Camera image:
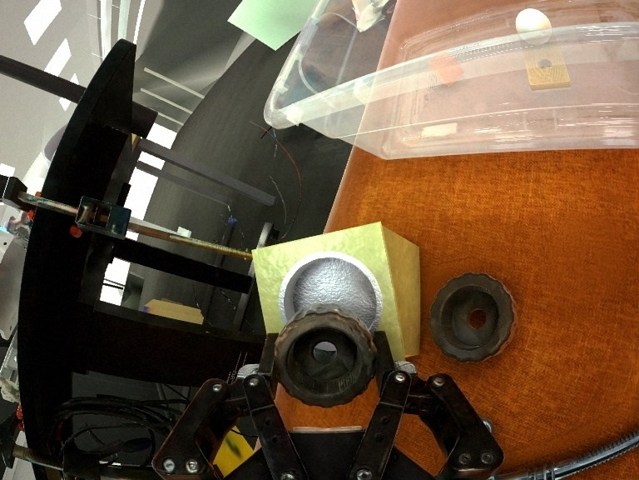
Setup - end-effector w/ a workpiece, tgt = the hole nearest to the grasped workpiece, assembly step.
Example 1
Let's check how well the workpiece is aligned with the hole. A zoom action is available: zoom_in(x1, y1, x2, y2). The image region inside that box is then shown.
zoom_in(250, 200, 510, 460)
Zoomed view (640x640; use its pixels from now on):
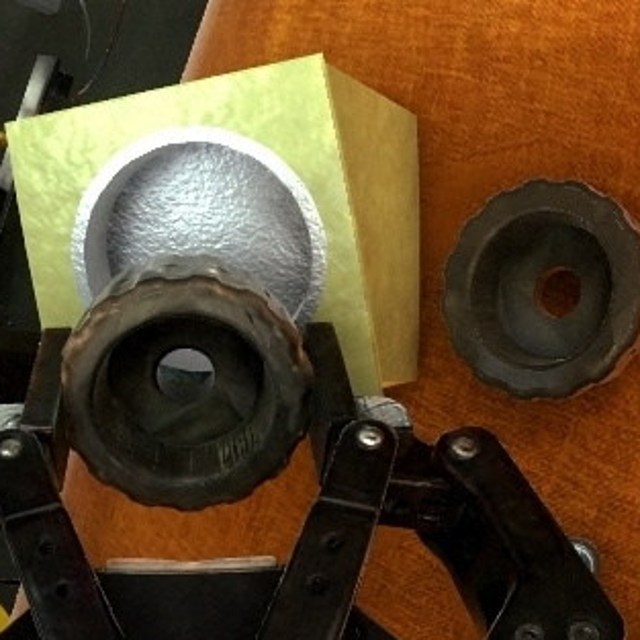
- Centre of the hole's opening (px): (193, 259)
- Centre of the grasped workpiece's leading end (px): (186, 362)
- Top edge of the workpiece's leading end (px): (186, 252)
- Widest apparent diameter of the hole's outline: 233 px
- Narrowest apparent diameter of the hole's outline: 224 px
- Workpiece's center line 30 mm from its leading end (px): (184, 403)
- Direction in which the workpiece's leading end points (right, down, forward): [0.04, 0.06, 1.00]
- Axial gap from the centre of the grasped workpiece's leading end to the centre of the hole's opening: 9 mm
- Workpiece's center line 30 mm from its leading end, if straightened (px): (154, 401)
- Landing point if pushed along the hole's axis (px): (193, 353)
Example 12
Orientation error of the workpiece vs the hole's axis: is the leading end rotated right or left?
Left
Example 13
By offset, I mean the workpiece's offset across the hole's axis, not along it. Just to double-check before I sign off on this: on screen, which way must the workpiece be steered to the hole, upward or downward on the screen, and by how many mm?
Upward, 27 mm
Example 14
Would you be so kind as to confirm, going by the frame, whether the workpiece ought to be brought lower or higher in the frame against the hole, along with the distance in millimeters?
Higher, 27 mm
